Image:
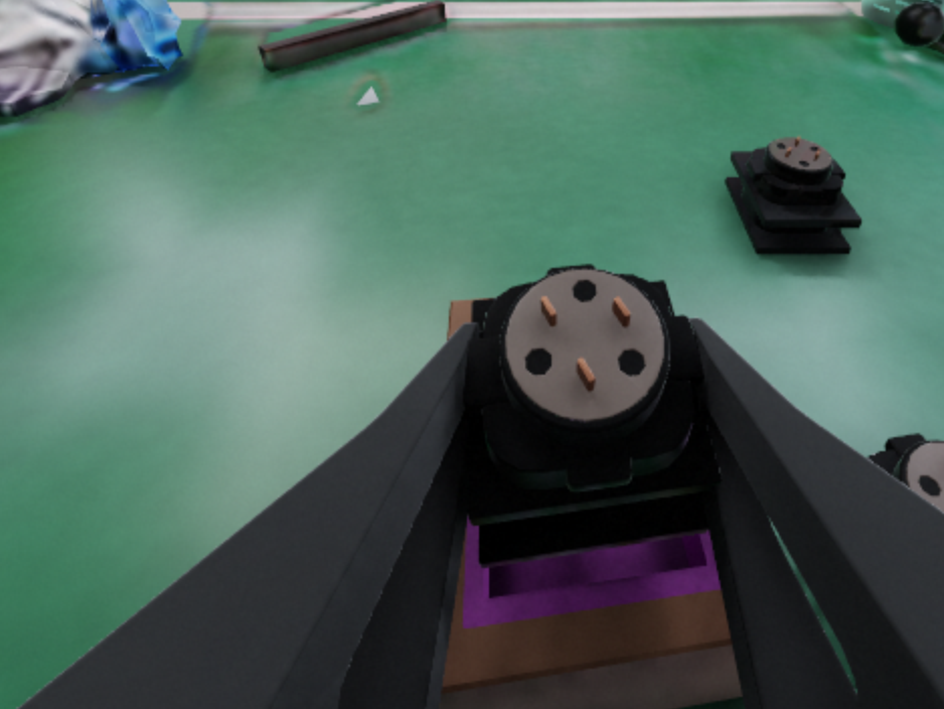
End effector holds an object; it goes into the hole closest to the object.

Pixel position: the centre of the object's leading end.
[580, 420]
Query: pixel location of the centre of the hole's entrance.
[582, 456]
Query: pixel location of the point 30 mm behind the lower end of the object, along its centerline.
[584, 352]
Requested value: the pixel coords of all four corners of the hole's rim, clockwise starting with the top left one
[487, 374], [650, 358], [707, 565], [483, 598]
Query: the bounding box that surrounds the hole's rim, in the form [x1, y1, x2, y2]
[483, 358, 707, 598]
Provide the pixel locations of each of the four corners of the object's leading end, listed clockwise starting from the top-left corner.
[481, 333], [651, 313], [707, 533], [480, 569]
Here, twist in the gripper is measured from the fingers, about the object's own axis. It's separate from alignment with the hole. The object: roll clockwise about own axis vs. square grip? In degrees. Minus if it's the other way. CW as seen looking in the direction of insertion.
-6
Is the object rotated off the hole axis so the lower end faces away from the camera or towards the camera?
away
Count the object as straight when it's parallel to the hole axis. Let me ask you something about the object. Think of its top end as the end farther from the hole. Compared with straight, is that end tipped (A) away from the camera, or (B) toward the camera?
B
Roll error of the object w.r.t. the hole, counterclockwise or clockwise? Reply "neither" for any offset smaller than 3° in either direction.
neither
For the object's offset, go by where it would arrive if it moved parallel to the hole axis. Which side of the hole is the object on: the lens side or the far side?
the lens side
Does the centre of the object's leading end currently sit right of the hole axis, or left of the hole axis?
left
